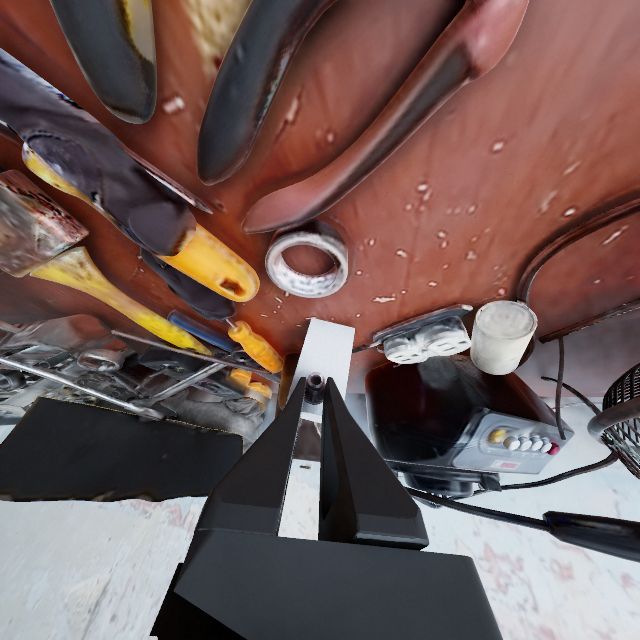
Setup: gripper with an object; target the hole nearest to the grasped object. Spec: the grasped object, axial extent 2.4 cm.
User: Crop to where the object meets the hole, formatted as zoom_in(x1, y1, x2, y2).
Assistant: zoom_in(260, 340, 360, 440)
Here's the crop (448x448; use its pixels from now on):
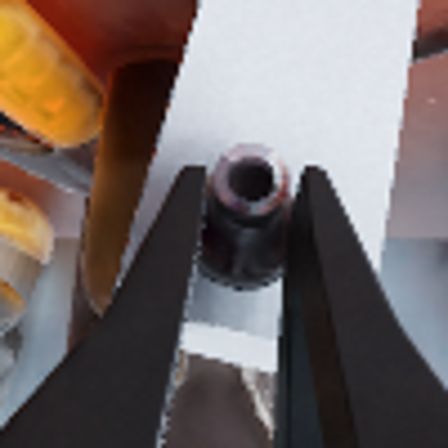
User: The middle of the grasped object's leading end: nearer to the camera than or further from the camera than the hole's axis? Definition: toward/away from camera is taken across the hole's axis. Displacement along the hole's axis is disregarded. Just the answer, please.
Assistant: Nearer
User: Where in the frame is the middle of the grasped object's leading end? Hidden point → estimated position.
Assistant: (241, 235)
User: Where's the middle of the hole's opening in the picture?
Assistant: (241, 229)
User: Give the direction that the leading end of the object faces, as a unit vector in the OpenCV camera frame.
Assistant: [-0.10, 0.58, 0.81]
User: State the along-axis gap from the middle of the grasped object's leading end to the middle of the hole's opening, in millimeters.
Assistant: 3.2 mm
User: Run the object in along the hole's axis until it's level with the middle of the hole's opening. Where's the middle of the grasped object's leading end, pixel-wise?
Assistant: (239, 241)
